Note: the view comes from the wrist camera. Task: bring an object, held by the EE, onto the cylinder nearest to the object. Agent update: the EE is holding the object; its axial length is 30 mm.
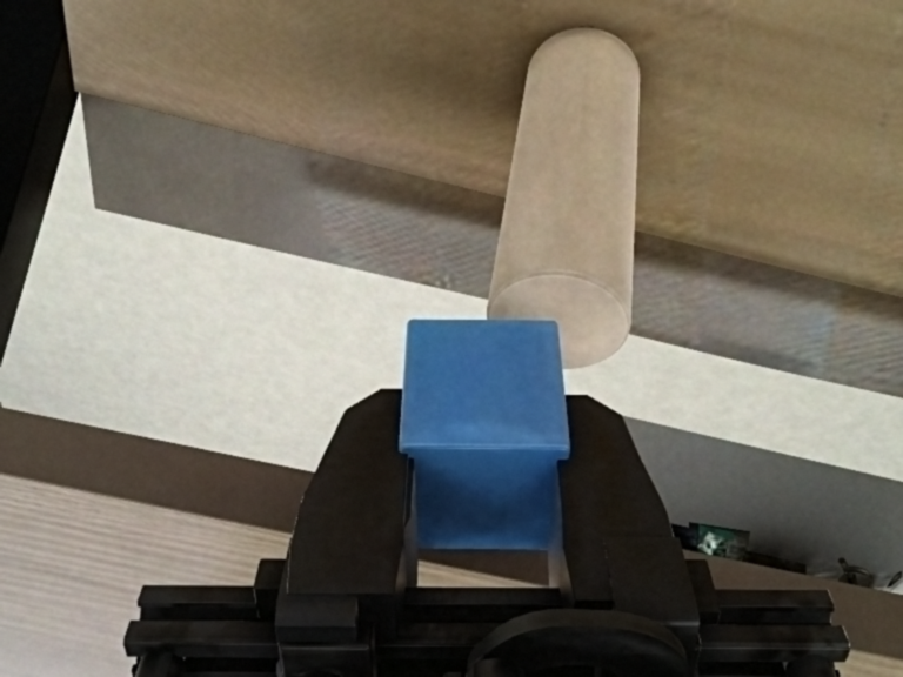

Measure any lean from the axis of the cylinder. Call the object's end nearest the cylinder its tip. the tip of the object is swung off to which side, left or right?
left
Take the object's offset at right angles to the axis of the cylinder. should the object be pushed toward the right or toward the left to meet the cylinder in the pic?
toward the right
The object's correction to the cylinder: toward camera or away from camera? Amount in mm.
Away from camera, 5.6 mm.
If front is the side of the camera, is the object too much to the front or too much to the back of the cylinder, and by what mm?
Too much to the front, 5.6 mm.
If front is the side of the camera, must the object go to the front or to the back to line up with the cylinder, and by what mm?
To the back, 5.6 mm.
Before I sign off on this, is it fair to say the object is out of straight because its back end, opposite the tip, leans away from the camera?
No
